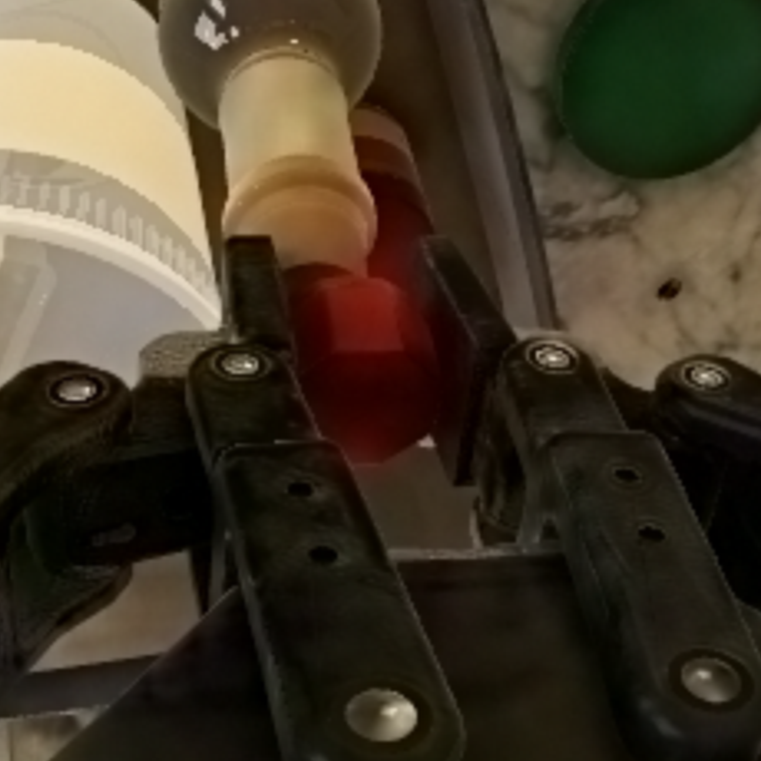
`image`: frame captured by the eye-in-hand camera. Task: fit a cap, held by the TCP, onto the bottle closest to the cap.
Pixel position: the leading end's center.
(344, 337)
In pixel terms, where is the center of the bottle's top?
(311, 305)
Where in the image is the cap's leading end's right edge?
(425, 323)
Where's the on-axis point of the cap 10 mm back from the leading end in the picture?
(353, 386)
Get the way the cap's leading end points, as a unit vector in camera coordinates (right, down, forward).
[0.00, -0.60, 0.80]
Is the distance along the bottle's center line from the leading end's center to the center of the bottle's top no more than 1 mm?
no
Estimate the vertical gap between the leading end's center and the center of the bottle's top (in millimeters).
12.5 mm
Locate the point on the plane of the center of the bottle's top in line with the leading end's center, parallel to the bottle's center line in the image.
(334, 280)
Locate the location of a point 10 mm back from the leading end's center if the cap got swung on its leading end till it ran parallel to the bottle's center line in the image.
(352, 387)
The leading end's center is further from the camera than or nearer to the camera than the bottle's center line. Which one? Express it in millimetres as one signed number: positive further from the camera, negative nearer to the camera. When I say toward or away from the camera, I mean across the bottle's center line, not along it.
-4.4
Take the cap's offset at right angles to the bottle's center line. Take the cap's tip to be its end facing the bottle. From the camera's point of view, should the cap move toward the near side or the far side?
Toward the far side.
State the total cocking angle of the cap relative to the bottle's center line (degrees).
1.3°
